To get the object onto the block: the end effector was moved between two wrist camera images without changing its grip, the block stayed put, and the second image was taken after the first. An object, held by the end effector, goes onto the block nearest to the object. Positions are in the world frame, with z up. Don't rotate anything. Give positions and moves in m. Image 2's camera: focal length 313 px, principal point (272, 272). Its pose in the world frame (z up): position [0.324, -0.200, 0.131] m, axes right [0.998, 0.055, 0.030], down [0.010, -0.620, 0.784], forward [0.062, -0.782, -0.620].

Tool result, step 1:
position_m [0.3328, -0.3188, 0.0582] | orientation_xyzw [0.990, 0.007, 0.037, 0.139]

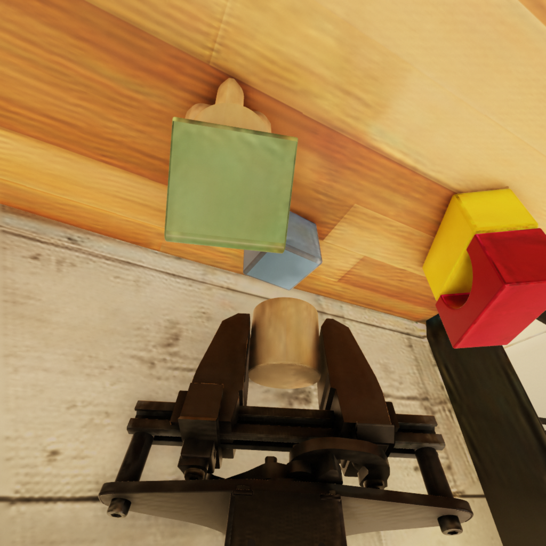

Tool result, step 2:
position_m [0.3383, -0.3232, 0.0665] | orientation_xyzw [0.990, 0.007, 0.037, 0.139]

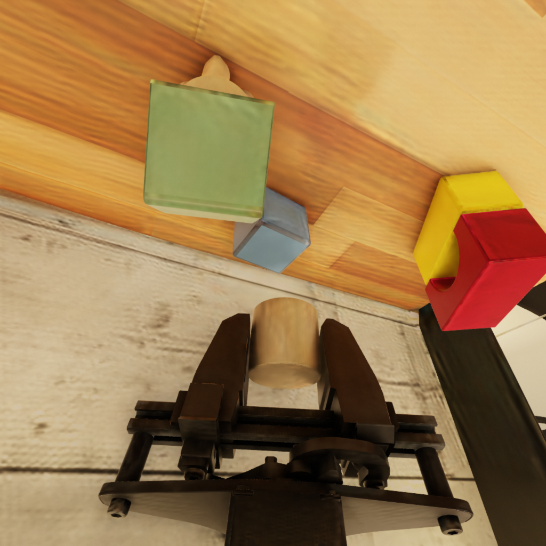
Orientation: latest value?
[0.990, 0.007, 0.037, 0.139]

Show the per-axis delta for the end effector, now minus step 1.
[0.0055, -0.0044, 0.0083]

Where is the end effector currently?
[0.3383, -0.3232, 0.0665]
